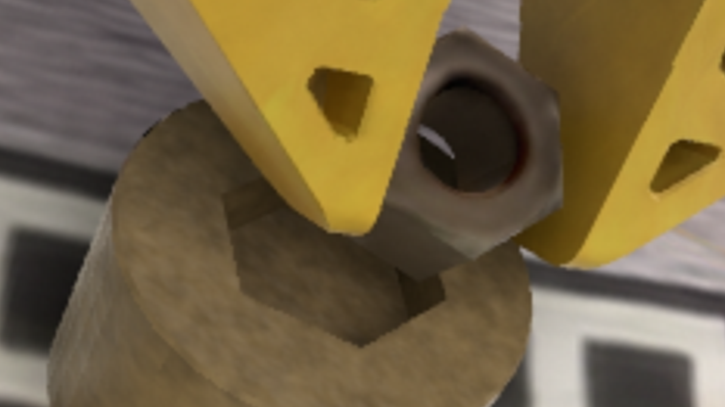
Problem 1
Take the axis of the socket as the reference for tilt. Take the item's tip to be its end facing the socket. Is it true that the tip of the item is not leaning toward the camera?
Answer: Yes
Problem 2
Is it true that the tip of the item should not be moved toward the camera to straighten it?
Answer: No
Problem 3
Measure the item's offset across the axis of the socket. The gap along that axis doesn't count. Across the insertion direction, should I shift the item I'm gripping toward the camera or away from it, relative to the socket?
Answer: I should shift it toward the camera.
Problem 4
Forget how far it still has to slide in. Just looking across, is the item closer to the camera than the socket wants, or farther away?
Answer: farther away
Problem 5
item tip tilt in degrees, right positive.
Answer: -14
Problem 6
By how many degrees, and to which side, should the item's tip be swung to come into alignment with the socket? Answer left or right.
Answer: 14 degrees, right
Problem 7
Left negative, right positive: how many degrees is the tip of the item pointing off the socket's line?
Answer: -14°
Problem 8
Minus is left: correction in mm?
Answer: -2.6 mm
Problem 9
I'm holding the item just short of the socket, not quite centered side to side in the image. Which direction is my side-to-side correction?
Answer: Leftward.
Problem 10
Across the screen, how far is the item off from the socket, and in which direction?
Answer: 2.6 mm to the right
